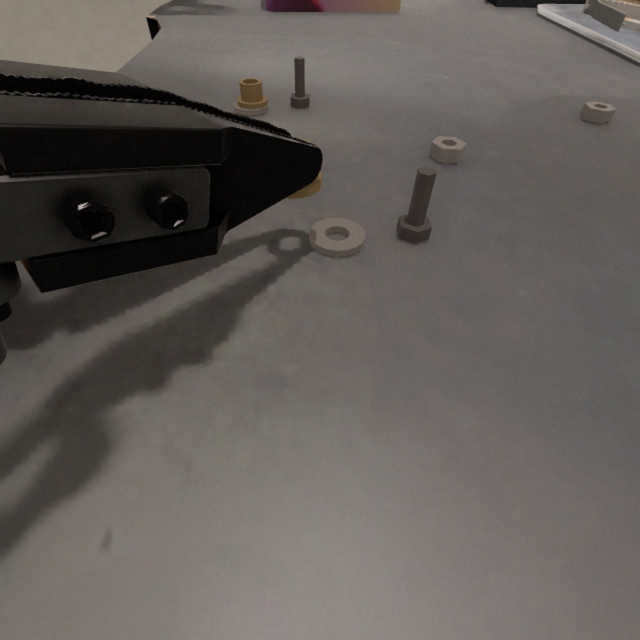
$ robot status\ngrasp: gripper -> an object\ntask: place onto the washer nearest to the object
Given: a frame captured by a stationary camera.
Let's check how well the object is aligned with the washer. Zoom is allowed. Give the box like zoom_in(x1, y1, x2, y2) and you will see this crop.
zoom_in(140, 130, 400, 390)
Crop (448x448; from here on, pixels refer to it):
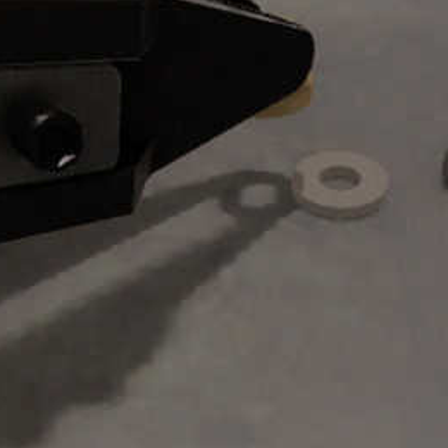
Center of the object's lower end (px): (265, 92)
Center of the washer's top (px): (339, 178)
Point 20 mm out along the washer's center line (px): (347, 58)
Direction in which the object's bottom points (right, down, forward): [0.00, 0.68, 0.74]
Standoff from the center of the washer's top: 16 mm
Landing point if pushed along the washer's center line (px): (268, 186)
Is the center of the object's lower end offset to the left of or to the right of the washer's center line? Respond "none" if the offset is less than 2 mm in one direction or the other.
Left
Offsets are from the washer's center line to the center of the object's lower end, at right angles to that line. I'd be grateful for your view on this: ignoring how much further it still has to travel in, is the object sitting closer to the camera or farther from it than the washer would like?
closer
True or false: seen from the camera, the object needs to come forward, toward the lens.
False
